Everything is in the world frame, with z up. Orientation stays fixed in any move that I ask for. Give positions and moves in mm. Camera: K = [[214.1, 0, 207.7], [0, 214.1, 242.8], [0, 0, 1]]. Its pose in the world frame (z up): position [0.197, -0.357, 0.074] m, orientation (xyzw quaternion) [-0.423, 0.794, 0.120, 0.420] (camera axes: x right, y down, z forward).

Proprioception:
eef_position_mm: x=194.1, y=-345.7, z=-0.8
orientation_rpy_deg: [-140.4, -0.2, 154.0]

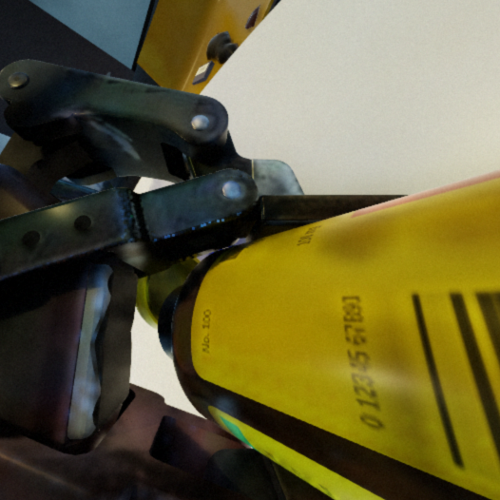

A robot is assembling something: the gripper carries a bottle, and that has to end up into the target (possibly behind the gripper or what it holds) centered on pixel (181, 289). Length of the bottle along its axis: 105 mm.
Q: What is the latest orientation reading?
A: [-140.4, -0.2, 154.0]

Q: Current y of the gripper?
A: -345.7 mm
